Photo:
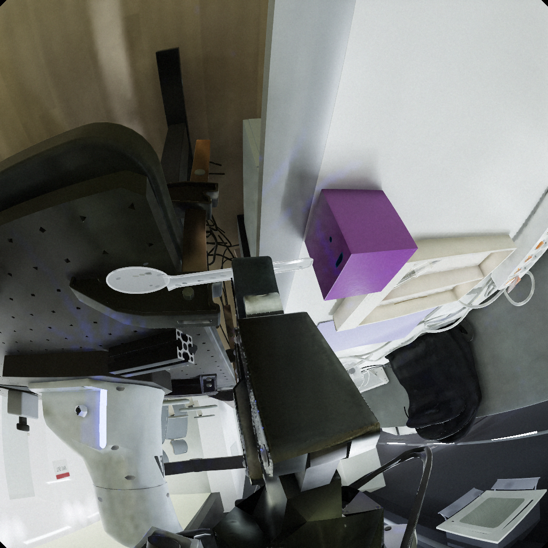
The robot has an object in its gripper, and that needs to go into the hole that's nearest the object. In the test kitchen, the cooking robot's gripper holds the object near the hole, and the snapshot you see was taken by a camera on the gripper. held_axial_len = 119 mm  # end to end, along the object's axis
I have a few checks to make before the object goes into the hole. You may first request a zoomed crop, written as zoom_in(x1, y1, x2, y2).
zoom_in(270, 220, 370, 320)
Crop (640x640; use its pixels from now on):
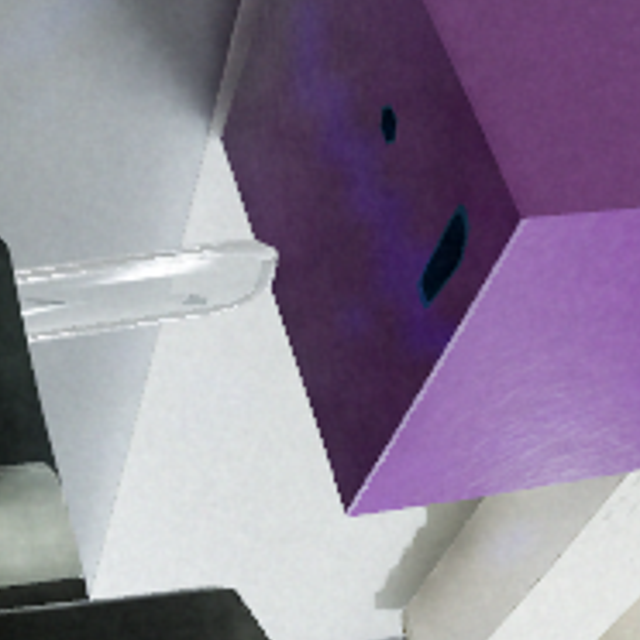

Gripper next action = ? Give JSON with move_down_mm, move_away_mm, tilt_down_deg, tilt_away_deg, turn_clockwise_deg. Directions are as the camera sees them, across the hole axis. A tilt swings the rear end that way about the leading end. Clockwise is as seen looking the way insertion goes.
{"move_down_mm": 0.3, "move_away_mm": 3.6, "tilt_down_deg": -1, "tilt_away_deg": 1, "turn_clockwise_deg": 0}
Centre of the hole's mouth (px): (444, 261)
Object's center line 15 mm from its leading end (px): (113, 294)
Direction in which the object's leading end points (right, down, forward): [0.97, -0.12, 0.22]
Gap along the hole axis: 19.6 mm
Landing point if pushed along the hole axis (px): (460, 256)
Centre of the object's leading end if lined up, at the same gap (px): (257, 281)
